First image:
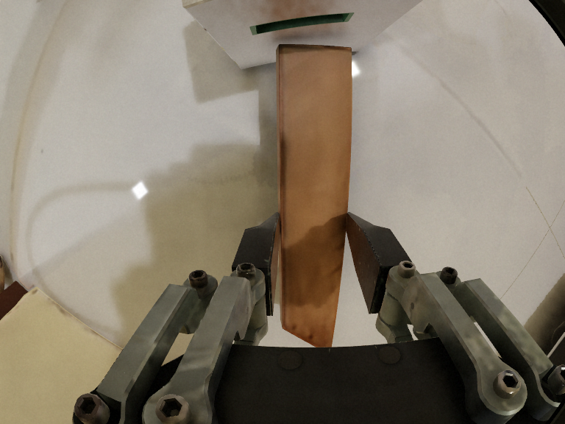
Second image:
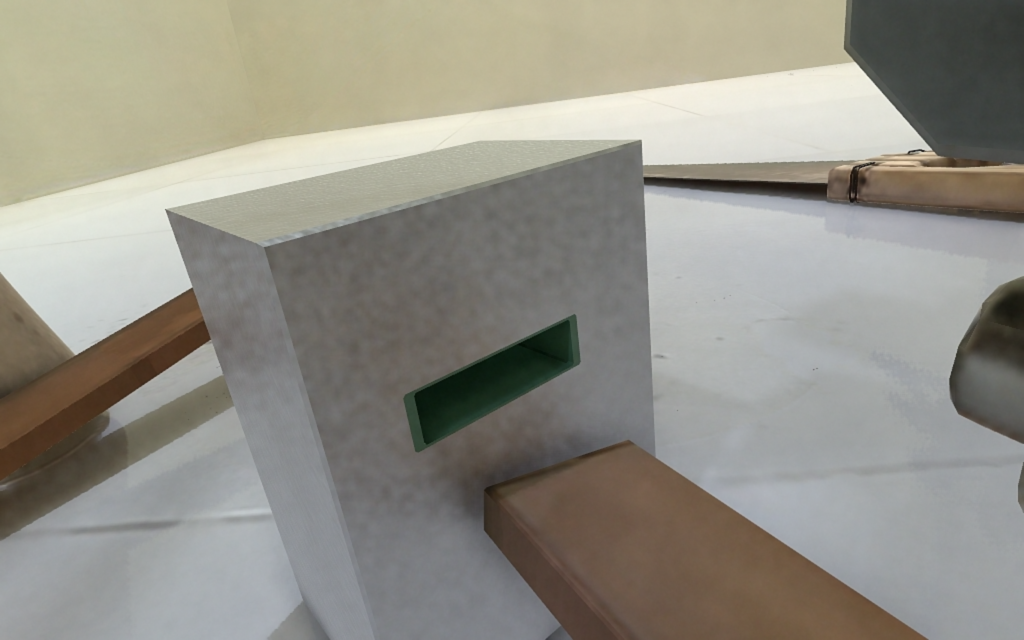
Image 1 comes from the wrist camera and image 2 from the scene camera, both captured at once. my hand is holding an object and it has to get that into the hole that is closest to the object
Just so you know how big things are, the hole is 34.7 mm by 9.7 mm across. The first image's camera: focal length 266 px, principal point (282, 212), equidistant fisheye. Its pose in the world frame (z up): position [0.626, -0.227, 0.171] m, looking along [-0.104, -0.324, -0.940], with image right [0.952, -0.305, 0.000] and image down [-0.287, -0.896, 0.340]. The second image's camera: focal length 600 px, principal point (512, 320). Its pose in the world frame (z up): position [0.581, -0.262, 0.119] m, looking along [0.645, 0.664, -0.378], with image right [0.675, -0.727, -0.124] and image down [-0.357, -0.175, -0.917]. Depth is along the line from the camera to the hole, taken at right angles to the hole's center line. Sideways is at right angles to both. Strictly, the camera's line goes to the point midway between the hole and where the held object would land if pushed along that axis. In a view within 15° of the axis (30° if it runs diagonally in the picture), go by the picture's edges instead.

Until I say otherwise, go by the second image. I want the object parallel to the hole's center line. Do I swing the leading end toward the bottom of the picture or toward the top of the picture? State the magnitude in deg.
7 degrees down
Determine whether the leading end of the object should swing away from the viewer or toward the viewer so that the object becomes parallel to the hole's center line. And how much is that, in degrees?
7 degrees toward
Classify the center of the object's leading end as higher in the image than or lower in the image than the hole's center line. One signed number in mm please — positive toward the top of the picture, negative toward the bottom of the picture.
-11.6
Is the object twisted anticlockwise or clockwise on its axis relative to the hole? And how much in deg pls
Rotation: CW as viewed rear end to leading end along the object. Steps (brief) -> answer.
Across its leading end, its midline runs from (480, 505) to (627, 457)
Matched to the hole, that would run from (481, 518) to (627, 446)
So it's rolled about 9° clockwise
Final answer: 9 degrees clockwise
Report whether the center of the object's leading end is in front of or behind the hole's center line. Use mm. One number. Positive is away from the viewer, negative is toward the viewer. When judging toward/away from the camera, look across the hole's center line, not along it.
+21.6
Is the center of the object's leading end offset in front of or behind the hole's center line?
Behind
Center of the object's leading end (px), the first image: (314, 45)
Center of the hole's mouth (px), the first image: (301, 22)
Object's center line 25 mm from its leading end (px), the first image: (314, 97)
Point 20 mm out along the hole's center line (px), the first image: (312, 70)
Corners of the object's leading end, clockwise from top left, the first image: (278, 41), (351, 47), (344, 51), (276, 46)
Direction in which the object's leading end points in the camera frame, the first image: [-0.01, -0.94, -0.34]
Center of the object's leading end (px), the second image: (558, 479)
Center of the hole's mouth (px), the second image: (502, 377)
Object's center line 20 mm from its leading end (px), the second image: (627, 539)
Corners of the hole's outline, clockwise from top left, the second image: (413, 393), (569, 319), (573, 364), (424, 445)
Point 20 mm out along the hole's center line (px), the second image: (585, 415)
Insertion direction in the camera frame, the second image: [-0.64, -0.22, 0.74]
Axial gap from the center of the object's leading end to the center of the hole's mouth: 4.3 mm
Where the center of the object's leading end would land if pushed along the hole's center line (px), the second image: (543, 470)
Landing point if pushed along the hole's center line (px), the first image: (312, 37)
